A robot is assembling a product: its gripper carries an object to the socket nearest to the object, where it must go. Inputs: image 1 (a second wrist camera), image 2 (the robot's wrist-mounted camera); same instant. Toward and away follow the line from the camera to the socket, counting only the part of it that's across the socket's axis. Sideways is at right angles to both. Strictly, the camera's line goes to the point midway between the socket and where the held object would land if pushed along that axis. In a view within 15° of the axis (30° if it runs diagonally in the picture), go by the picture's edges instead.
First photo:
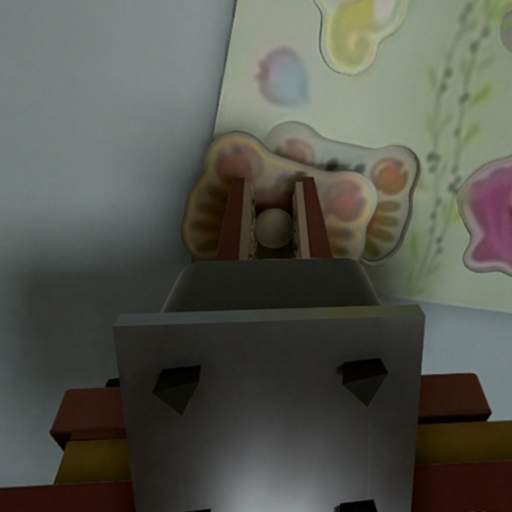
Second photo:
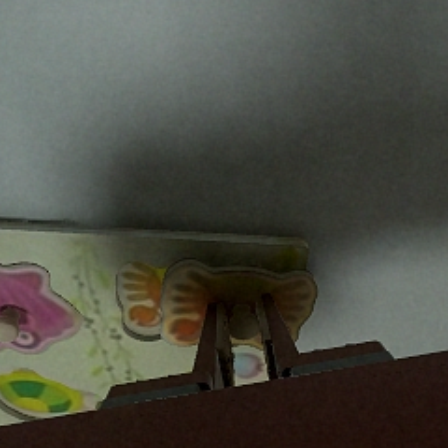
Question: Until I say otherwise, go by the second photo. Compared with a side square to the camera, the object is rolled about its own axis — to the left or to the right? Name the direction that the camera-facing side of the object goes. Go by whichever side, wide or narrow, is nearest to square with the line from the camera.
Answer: right
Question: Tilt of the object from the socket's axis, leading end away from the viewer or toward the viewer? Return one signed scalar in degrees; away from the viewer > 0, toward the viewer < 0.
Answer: -1
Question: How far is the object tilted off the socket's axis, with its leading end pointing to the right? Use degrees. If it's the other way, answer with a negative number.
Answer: -5
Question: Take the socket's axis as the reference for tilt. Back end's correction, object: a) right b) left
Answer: b
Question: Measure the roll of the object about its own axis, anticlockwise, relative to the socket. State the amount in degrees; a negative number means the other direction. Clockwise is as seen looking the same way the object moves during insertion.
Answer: -6
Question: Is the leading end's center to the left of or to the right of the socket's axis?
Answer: right
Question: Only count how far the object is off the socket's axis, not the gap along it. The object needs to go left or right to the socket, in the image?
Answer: Left
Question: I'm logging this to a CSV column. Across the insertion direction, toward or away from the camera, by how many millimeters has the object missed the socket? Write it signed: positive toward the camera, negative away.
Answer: 8
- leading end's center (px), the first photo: [280, 214]
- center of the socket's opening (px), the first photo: [335, 196]
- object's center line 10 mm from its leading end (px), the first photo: [280, 223]
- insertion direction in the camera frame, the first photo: [-0.15, -0.27, 0.95]
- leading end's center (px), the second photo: [235, 305]
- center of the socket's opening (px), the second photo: [189, 307]
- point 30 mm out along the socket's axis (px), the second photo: [183, 366]
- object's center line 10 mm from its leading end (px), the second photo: [238, 324]
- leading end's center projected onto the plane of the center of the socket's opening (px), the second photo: [235, 295]
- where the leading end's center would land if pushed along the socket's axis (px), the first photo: [278, 209]
